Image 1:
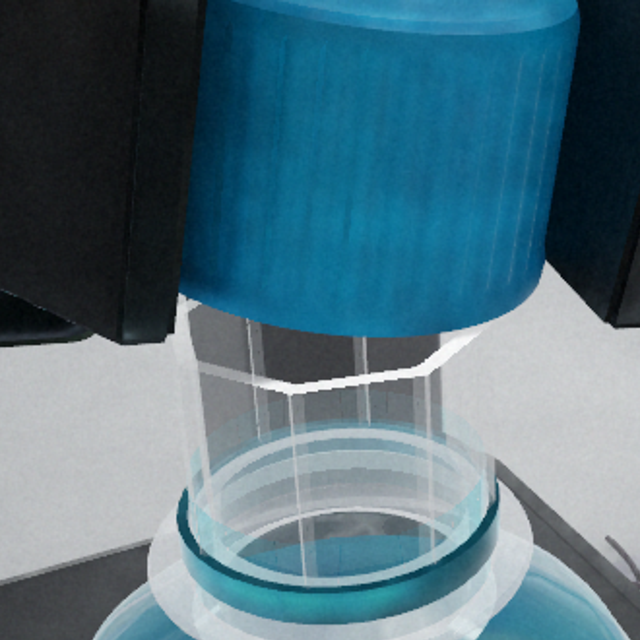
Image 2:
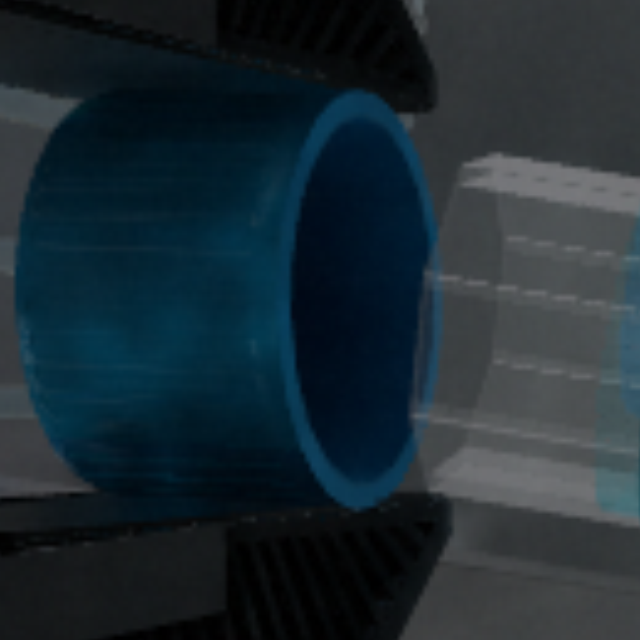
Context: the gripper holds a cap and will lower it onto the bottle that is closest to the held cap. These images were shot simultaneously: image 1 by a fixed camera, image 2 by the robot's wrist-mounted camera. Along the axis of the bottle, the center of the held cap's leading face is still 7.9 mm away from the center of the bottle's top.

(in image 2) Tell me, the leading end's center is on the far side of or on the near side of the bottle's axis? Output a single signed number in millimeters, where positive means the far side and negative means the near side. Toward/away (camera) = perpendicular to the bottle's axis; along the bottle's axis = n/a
3
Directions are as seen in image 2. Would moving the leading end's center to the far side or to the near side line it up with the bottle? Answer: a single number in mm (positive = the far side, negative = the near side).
-3
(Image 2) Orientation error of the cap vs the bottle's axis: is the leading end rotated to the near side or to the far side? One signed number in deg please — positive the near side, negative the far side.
6
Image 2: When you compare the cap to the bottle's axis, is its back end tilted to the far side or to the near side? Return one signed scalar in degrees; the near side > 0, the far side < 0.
-6
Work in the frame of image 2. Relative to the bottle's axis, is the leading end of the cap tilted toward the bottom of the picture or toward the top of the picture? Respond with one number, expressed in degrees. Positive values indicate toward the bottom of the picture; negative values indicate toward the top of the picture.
-8
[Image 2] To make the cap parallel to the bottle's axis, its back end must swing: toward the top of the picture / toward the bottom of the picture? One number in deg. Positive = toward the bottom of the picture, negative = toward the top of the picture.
-8
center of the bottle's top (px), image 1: (328,317)
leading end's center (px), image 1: (334,236)
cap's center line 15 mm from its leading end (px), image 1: (357,39)
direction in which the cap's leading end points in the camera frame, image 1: [-0.16, 0.88, 0.45]
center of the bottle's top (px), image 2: (461,321)
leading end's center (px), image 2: (369,302)
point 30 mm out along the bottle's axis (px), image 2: (60,254)
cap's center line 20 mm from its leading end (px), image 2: (115,296)
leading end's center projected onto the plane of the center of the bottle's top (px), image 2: (471,319)
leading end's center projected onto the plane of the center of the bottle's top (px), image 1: (340,332)
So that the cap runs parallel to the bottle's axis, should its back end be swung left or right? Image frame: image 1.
left
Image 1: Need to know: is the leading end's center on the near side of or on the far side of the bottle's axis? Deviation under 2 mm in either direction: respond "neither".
near side
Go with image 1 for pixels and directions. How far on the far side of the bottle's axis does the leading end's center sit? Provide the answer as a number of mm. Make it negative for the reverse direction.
-3
